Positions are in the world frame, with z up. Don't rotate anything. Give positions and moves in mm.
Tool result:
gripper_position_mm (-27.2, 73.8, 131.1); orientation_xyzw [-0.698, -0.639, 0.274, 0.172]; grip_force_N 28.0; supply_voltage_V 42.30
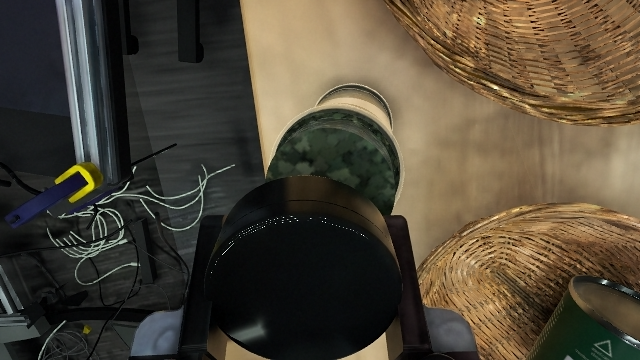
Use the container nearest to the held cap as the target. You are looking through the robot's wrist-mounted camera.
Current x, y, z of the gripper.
(-27.2, 73.8, 131.1)
